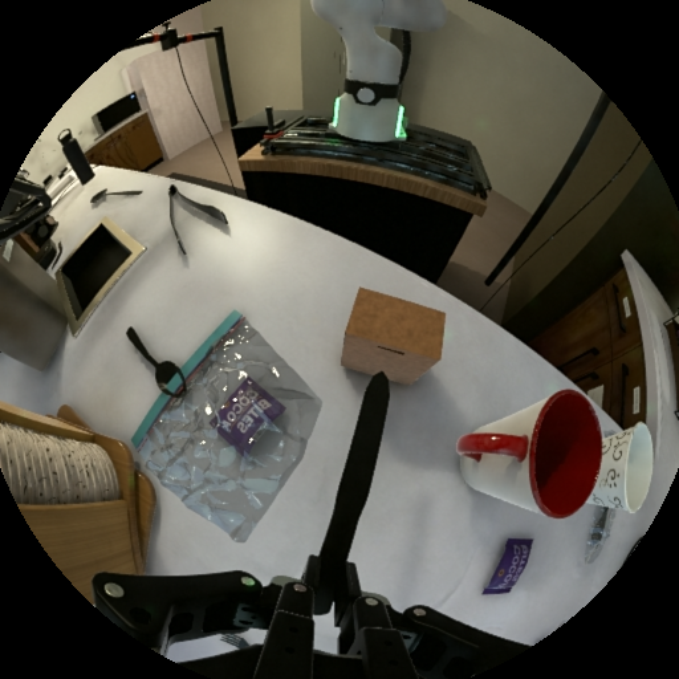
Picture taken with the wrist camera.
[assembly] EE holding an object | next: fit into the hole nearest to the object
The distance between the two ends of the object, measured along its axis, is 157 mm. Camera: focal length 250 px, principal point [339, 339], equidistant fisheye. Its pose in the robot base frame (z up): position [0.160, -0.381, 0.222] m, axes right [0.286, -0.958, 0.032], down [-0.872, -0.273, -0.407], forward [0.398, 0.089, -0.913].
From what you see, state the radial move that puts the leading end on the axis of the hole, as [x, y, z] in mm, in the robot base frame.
[0.0, -3.1, -6.5]
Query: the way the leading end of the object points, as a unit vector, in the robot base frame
[0.99, 0.01, -0.14]
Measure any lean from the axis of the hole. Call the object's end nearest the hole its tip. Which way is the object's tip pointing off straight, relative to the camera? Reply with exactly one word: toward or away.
away
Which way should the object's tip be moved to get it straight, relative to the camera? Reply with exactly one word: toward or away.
toward
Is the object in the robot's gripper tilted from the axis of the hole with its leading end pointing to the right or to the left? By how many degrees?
2 degrees left
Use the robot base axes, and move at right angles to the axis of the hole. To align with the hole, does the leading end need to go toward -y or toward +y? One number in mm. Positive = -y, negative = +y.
+3.1
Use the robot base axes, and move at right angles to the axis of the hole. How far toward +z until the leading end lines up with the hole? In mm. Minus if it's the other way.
-6.5
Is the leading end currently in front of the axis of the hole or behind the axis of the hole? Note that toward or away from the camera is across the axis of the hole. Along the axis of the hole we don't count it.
in front
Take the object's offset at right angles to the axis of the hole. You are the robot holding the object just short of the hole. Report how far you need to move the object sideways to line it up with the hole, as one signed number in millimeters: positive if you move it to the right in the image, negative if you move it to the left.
+2.3 mm
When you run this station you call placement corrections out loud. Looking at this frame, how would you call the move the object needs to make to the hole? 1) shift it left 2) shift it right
2
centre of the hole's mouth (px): [390, 350]
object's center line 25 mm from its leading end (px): [374, 407]
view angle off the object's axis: 63 degrees
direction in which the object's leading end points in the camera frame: [0.27, -0.81, 0.53]
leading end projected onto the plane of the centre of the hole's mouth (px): [388, 345]
